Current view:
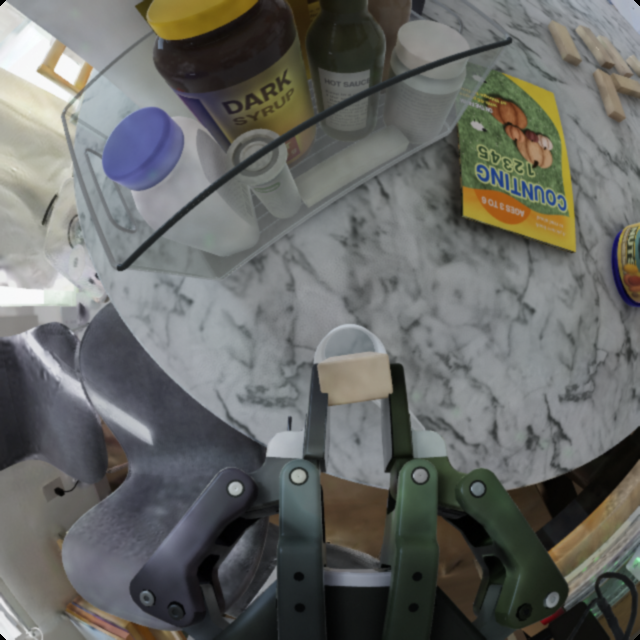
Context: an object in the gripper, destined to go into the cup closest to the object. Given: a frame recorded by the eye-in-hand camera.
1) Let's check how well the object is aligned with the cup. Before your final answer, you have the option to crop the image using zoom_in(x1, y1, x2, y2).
zoom_in(270, 270, 430, 430)
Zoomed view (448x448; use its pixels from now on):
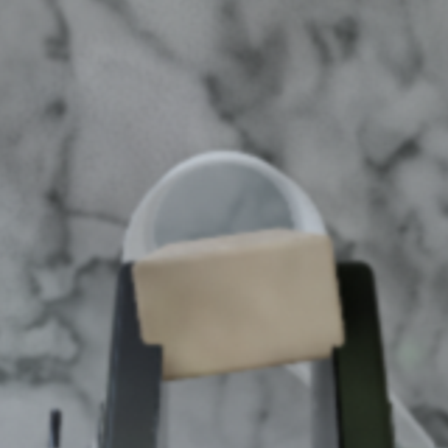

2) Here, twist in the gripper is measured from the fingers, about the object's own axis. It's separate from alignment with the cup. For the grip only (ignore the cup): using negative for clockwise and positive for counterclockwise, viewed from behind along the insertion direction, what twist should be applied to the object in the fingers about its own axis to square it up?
-9°

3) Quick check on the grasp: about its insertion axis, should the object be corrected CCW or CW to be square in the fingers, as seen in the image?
CW

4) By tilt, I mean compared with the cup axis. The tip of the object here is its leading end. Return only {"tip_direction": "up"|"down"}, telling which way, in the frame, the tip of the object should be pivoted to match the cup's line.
{"tip_direction": "up"}

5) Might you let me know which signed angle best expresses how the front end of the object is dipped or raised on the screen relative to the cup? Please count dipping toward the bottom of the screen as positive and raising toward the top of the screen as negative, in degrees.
+8°

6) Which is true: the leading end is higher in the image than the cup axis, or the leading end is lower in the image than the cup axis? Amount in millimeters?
higher, 0.4 mm
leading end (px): [228, 272]
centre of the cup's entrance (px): [226, 262]
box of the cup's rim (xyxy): [128, 164, 324, 357]
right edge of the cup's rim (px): [325, 262]
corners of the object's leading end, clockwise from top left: [164, 244], [282, 227], [292, 299], [174, 316]
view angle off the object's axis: 4°
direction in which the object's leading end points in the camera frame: [0.08, 0.09, 0.99]
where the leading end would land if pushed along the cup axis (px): [227, 260]
